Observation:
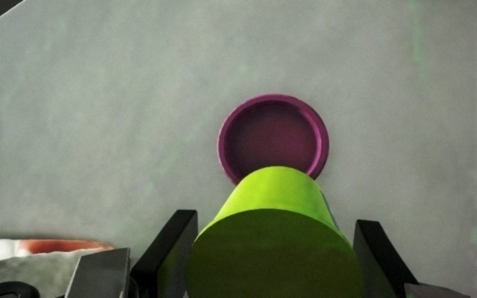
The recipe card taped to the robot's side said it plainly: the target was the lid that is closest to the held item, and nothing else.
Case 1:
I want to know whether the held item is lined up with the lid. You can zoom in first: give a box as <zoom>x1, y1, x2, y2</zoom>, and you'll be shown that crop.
<zoom>160, 20, 430, 290</zoom>
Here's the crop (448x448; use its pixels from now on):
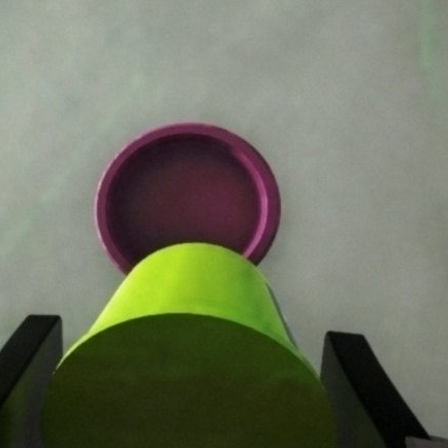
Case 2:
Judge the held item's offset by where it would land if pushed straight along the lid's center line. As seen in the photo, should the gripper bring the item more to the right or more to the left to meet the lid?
It should bring it more to the left.
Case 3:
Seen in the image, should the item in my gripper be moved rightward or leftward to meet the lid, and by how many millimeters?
Leftward, 4 mm
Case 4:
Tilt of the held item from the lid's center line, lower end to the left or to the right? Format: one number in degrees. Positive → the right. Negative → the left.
-4
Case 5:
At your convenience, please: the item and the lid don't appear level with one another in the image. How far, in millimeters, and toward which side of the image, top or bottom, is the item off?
Toward the bottom, 27 mm
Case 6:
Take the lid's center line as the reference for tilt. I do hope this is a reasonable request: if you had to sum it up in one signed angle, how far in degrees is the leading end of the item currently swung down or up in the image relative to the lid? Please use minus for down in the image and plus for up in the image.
+22°
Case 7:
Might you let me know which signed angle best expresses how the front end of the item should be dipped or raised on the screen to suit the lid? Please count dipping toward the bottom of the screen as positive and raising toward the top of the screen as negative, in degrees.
+22°
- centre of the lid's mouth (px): [184, 207]
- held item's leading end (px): [195, 309]
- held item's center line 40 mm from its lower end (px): [194, 412]
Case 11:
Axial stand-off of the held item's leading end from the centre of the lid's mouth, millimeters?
Hard to tell from nearly end-on: probably 3 to 18 mm. A side view would help.
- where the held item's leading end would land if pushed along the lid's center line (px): [198, 306]
